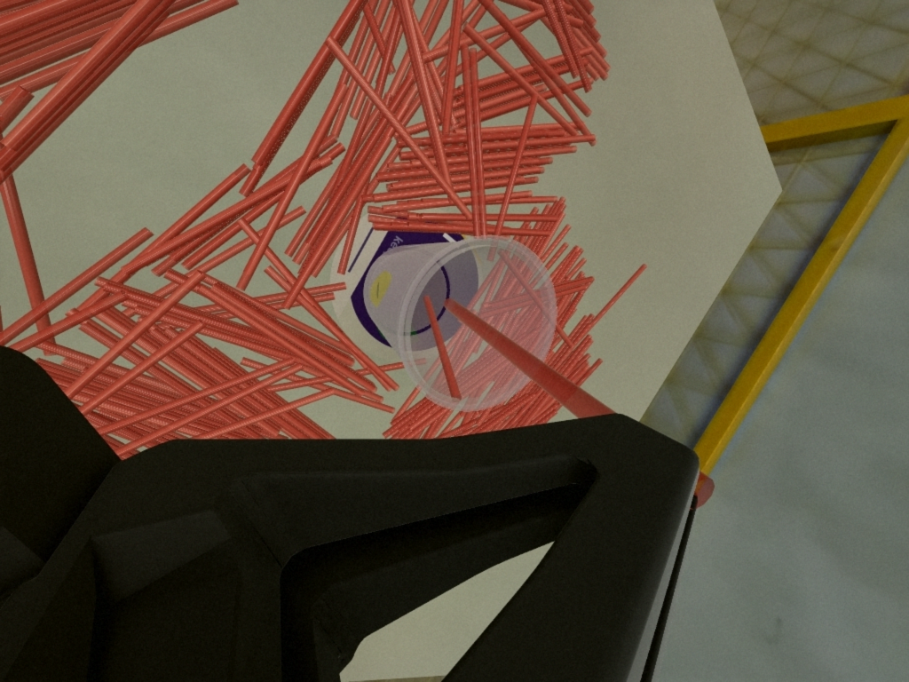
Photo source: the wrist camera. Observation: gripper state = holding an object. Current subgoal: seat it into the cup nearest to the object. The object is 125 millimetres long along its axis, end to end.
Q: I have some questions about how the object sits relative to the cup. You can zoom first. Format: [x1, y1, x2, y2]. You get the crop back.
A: [200, 70, 710, 580]
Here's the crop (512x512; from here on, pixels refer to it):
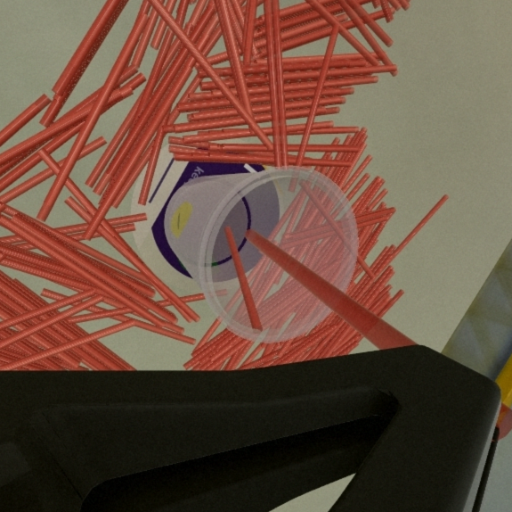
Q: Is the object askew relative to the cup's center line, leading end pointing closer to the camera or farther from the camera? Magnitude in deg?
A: 6° farther
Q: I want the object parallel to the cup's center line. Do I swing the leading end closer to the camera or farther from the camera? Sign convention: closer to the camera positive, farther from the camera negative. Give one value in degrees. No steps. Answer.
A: 6
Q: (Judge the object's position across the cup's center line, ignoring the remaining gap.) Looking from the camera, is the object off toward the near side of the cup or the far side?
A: Near side
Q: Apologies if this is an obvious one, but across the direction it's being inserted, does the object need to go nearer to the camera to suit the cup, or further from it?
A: further
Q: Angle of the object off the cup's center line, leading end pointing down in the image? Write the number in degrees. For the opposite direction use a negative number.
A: -5
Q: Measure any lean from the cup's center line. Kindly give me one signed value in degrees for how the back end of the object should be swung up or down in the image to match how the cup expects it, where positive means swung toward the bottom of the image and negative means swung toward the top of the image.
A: -5°
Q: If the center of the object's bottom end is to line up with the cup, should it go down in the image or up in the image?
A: Down
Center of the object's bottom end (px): (250, 234)
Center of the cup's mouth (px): (288, 260)
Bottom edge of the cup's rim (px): (255, 333)
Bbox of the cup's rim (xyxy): [212, 177, 352, 335]
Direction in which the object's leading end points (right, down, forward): [-0.30, -0.32, 0.90]
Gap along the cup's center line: 2.6 mm
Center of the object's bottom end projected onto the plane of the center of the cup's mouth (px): (248, 233)
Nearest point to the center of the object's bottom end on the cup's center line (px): (291, 261)
